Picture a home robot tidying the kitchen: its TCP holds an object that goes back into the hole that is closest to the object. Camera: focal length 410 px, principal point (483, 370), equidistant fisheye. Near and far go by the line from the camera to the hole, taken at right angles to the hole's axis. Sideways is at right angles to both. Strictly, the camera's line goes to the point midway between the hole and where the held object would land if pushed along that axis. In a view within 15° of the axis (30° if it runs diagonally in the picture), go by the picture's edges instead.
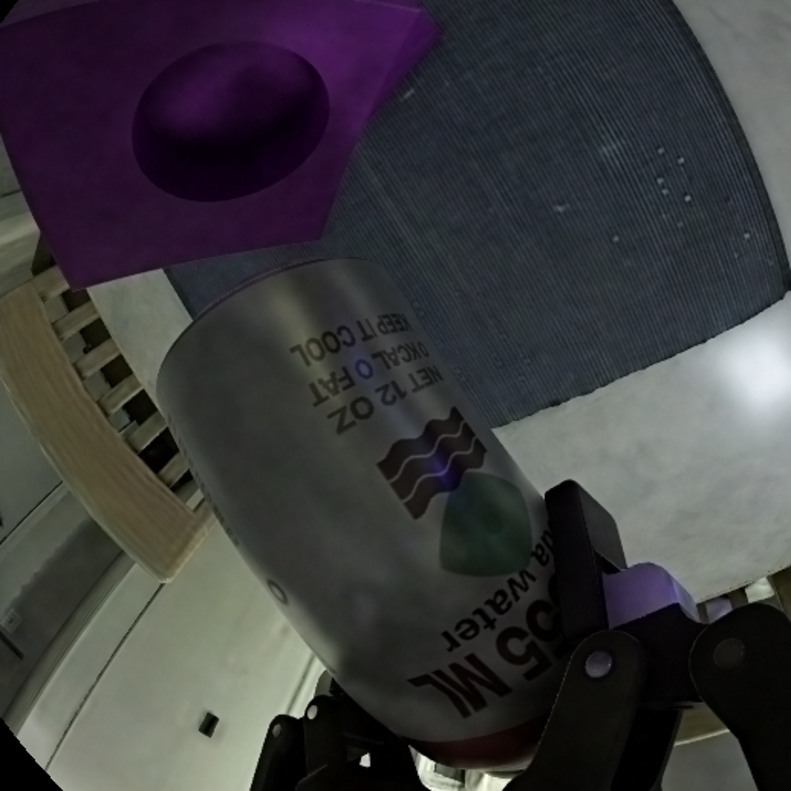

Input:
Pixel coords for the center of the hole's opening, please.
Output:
(229, 131)

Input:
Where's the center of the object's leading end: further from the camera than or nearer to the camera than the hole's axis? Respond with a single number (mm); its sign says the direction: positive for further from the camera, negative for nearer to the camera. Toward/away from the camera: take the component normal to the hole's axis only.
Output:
0.5

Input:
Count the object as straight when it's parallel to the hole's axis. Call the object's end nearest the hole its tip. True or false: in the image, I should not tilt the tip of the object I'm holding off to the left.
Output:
True

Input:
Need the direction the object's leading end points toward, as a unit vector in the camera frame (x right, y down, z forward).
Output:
[-0.58, -0.81, 0.07]

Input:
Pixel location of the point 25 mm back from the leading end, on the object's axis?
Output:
(313, 410)

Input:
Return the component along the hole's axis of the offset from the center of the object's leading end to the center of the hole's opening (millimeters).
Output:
76.3

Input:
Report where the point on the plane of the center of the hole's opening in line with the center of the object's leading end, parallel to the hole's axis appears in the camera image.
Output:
(232, 132)

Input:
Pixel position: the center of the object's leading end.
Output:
(265, 327)

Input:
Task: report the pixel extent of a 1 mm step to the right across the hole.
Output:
2.9
